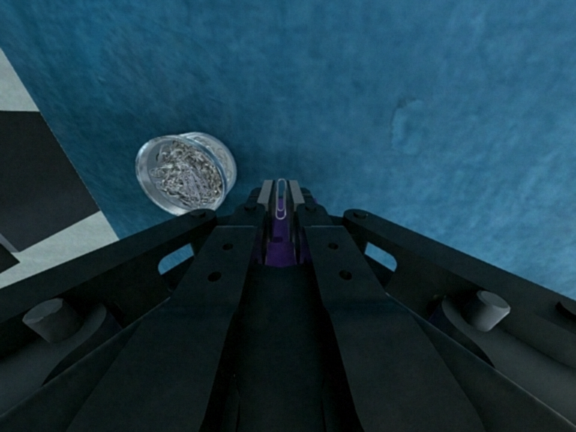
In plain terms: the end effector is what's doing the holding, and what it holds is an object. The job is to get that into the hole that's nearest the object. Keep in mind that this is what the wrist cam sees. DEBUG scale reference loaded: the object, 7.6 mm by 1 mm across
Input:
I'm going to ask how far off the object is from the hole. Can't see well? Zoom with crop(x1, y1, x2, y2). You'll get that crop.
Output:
crop(220, 150, 320, 250)
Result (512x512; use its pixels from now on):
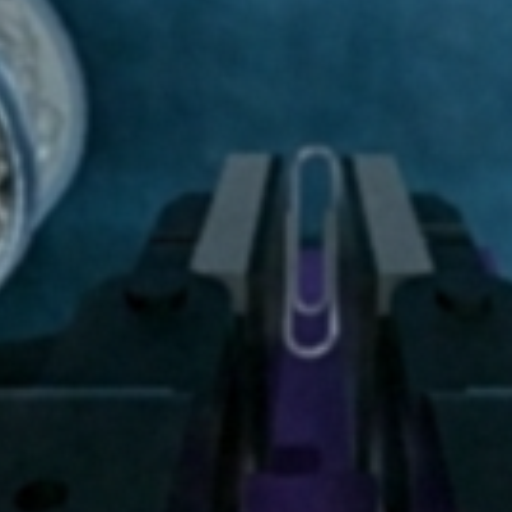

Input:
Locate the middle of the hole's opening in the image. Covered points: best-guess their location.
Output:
(271, 460)

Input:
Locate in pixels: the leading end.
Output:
(310, 355)

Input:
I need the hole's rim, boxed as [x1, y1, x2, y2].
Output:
[217, 444, 321, 477]

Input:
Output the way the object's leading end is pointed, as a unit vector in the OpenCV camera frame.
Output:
[-0.02, 0.93, 0.36]

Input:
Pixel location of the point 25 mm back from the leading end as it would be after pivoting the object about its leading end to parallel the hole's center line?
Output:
(307, 184)

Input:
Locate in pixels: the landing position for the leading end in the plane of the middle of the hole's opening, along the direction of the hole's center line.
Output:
(311, 394)

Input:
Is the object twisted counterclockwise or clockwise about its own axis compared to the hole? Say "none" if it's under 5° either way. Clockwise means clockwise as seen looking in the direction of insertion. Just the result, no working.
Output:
counterclockwise

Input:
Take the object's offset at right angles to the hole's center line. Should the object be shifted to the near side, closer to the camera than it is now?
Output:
Yes

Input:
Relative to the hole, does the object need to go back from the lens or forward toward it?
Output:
Forward toward the lens, 15 mm.

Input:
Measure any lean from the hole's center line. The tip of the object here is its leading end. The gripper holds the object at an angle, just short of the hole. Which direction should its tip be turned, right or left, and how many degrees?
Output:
Right, 2 degrees

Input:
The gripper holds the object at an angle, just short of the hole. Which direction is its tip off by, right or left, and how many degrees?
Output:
Left, 2 degrees

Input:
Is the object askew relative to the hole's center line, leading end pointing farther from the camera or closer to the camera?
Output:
closer

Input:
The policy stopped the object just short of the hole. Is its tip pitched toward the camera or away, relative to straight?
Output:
Its tip is pitched toward the camera.

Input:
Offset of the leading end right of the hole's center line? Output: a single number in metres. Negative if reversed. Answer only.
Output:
+0.006

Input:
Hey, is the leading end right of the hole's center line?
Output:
yes

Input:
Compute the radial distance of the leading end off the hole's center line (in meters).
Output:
0.016 m
